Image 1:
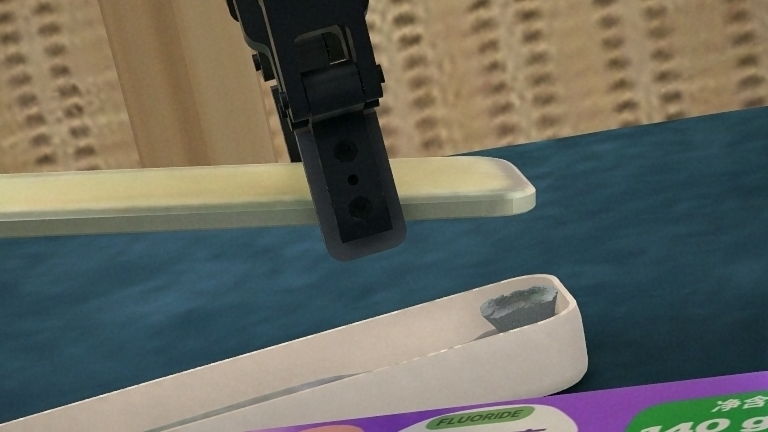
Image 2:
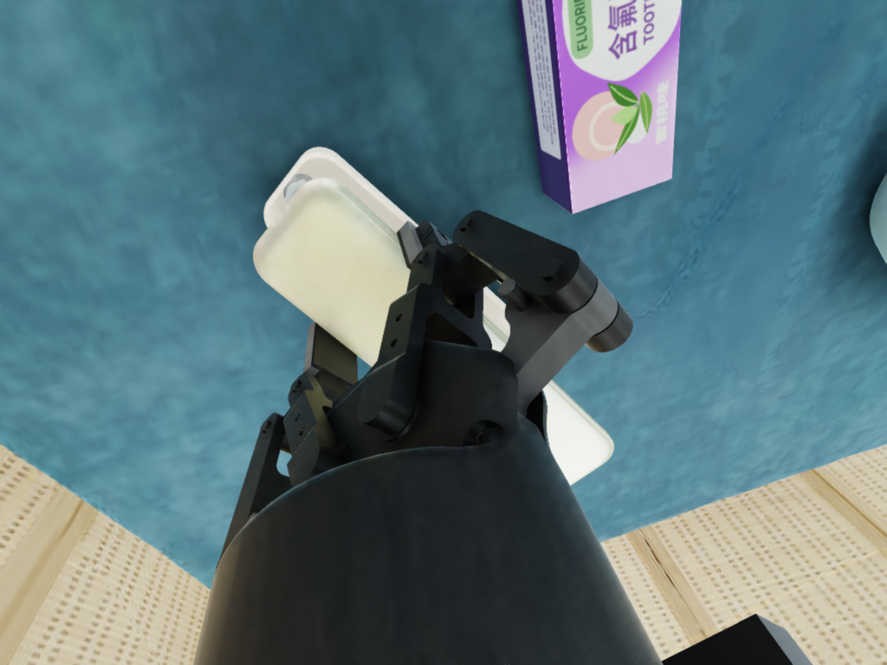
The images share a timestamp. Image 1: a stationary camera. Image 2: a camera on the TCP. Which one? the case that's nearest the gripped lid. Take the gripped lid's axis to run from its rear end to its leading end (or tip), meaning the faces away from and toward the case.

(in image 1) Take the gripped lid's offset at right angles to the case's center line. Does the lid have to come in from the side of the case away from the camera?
Yes

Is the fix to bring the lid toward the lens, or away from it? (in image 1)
Toward the lens, 2 mm.

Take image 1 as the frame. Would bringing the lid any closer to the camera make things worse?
No

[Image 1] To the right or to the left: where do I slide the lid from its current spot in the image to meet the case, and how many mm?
To the right, 4 mm

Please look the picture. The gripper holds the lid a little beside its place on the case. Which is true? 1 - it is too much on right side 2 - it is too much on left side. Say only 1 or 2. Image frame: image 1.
2

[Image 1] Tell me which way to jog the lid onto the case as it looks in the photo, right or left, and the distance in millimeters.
Right, 4 millimeters

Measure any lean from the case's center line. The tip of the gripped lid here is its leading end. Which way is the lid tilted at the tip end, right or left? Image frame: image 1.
Left

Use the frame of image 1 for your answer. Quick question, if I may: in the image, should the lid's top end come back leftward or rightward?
It should come back 14° leftward.
